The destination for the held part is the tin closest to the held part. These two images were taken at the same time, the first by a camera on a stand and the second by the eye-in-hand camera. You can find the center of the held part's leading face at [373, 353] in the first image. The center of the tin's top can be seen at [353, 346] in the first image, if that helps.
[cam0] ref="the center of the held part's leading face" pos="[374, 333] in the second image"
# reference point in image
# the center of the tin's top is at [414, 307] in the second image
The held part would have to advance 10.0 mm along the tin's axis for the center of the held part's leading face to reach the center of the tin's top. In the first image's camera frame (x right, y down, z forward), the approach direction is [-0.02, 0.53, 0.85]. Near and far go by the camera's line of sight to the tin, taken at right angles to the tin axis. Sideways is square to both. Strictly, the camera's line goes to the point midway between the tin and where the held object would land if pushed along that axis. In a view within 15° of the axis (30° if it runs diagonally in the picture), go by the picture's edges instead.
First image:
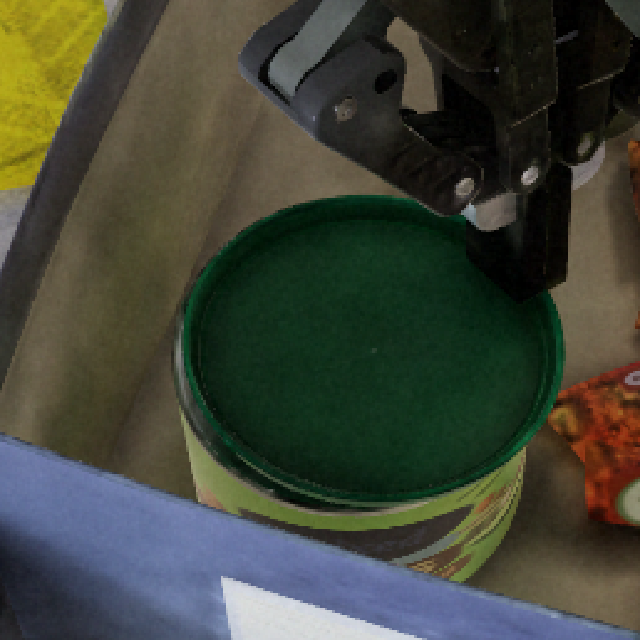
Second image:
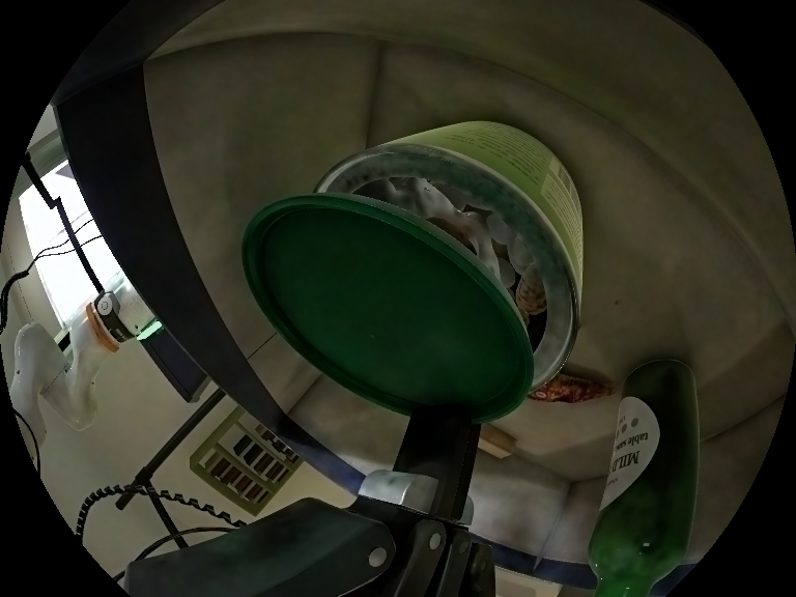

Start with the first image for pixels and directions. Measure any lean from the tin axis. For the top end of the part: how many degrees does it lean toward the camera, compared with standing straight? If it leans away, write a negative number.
-7°
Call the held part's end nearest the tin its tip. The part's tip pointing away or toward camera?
toward
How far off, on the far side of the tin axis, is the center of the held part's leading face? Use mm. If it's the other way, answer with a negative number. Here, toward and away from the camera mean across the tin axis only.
-7.7
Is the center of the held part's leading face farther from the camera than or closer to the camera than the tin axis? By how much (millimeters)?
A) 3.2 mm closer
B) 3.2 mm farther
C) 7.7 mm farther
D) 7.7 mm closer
D
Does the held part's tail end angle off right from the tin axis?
Yes
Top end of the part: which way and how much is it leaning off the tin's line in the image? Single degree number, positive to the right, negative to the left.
4°
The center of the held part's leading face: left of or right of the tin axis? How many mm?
Right, 4.5 mm
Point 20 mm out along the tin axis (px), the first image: [351, 304]
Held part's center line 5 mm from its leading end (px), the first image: [374, 340]
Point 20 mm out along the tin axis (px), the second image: [372, 359]
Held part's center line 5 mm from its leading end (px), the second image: [365, 347]
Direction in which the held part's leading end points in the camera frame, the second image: [0.42, -0.68, 0.60]
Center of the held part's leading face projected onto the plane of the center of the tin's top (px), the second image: [393, 311]
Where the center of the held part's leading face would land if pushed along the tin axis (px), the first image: [374, 373]
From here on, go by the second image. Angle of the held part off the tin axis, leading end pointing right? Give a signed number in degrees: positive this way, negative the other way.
-8
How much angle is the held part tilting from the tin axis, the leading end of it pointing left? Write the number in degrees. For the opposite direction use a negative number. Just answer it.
8
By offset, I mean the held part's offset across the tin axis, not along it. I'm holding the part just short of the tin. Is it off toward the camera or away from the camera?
It's off away from the camera.
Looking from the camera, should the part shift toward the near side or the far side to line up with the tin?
Near side
